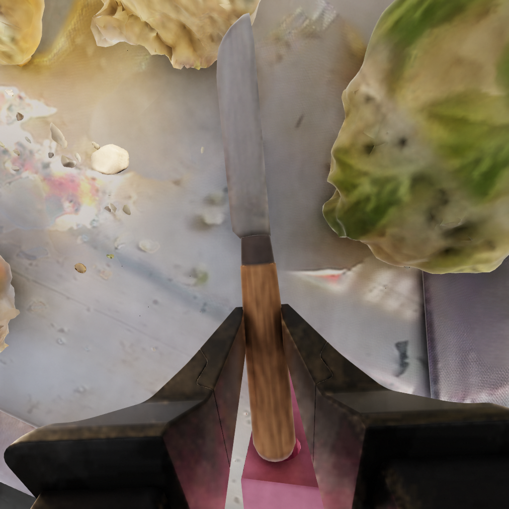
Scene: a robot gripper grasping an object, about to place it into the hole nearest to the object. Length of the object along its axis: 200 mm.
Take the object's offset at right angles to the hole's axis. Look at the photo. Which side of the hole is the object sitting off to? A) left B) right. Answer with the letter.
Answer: A
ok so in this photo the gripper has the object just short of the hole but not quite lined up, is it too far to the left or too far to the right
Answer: too far to the left
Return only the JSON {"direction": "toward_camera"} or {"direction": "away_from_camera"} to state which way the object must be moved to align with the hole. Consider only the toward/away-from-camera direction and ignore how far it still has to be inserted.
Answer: {"direction": "away_from_camera"}
